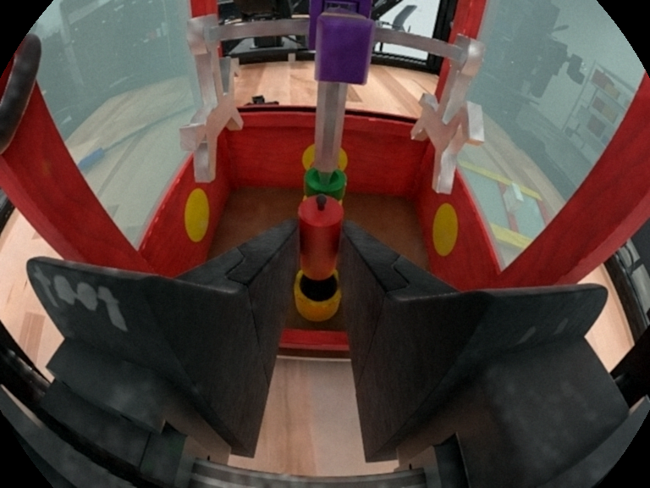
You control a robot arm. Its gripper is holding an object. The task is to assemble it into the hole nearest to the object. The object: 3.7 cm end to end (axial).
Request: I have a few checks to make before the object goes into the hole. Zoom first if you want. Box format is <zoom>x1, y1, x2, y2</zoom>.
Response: <zoom>240, 190, 390, 340</zoom>
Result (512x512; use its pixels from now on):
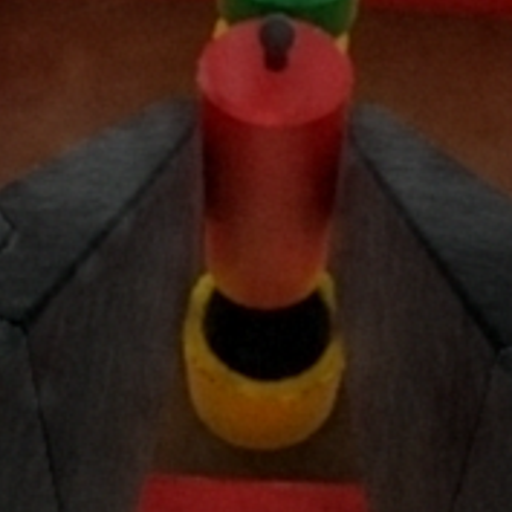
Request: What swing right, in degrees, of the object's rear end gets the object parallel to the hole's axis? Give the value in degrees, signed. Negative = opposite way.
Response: 1
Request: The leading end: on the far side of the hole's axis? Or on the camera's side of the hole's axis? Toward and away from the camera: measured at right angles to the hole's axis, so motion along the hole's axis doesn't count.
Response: Far side
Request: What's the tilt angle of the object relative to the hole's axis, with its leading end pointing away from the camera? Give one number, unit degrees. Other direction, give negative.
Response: -3
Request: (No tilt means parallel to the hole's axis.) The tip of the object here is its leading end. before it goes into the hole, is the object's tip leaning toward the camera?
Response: yes
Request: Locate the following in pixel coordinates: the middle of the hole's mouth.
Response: [267, 322]
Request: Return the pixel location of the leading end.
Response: [265, 260]
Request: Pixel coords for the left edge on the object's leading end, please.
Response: [207, 256]
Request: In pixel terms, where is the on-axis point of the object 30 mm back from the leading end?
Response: [274, 79]
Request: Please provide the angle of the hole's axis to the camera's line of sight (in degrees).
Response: 27°
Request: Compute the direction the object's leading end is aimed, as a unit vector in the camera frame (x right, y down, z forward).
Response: [-0.05, 0.62, 0.78]
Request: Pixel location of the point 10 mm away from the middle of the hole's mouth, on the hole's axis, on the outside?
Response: [270, 281]
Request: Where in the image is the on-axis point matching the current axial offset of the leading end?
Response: [268, 309]
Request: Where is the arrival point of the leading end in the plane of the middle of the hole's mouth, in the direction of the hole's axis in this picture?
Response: [264, 273]
